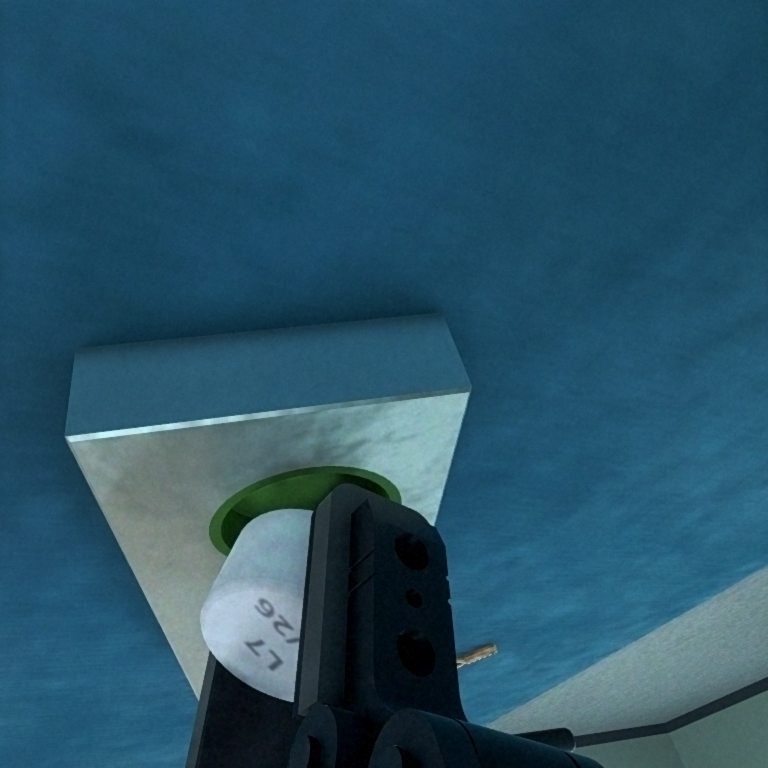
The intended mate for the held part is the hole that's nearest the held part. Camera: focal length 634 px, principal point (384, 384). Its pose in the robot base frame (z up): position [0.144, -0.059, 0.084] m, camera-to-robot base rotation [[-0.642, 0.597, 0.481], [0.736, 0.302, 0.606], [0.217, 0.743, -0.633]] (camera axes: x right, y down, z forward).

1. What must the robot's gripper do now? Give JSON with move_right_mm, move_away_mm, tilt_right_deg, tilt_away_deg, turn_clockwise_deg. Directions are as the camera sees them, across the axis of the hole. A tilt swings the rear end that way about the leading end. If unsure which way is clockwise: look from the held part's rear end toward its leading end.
{"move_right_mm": 0.4, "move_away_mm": 0.4, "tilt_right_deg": 25, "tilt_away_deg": 19, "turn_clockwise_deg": 0}
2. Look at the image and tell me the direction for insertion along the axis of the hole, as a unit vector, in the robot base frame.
[0.00, 0.00, -1.00]
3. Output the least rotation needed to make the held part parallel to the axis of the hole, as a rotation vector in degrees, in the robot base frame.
[-31, -3, 0]
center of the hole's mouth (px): (308, 521)
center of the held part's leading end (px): (314, 571)
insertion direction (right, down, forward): [-0.22, -0.74, 0.63]
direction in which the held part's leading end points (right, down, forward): [0.23, -0.51, 0.83]
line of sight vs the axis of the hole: 61 degrees
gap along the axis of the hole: 11 mm
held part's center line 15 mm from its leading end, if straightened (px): (327, 650)
